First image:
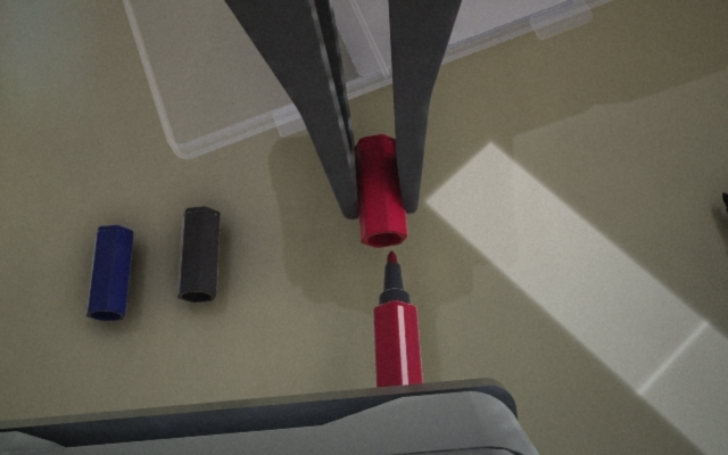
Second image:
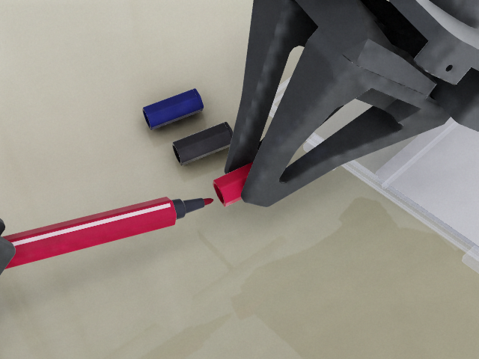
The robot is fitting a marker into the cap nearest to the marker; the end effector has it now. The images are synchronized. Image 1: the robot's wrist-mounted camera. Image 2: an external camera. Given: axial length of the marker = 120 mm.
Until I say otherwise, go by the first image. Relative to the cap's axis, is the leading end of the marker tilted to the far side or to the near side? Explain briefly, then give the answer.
If it were straight, the marker would be seen about 69° from end-on
It's seen about 53° from end-on
Its back end leans 69 - 53 = 16° to the near side, so its leading end points to the far side
Final answer: far side

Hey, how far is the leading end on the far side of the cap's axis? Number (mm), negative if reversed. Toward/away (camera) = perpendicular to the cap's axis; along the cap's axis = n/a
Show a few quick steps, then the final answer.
The first image: leading end at (391, 250), cap at (384, 239)
The second image: leading end at (213, 199), cap at (218, 193)
Let g be the gap along the axis, d the offset away from the first image's camera, and s the offset to the right in the first image
s ≈ 1.5 mm
In the first image it looks 2.8 mm out along the axis: 0.93 g + 0.37 d = 2.8
In the second image it looks 1.2 mm across the axis (down is positive): 0.57 d + 0.82 s = 1.2
Solving: g = 3.0 mm, d = -0.1 mm
Final answer: -0.1

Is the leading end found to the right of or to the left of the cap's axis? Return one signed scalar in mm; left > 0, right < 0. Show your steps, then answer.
Leading end at (391, 250), cap at (384, 239)
Gap along the axis ≈ 3.0 mm
Pushed straight in, it lands at (390, 239)
Its miss has a component of 6.3 px right
Scale that way ≈ 4.16 px/mm
Offset = 6.3 / 4.16 = 1.5 mm
Final answer: -1.5
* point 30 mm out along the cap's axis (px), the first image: (394, 362)
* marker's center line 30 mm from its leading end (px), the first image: (398, 361)
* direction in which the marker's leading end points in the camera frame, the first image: [-0.03, -0.79, 0.62]
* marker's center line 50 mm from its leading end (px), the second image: (87, 231)
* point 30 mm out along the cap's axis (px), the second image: (146, 227)
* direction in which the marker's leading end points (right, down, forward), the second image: [0.88, -0.22, 0.41]
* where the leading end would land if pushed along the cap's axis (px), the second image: (220, 196)

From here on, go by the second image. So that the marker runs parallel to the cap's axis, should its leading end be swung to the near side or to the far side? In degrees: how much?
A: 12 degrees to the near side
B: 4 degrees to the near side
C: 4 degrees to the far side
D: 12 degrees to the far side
A

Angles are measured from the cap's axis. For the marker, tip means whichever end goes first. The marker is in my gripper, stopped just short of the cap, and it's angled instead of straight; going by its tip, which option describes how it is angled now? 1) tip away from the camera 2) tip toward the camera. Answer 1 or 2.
1
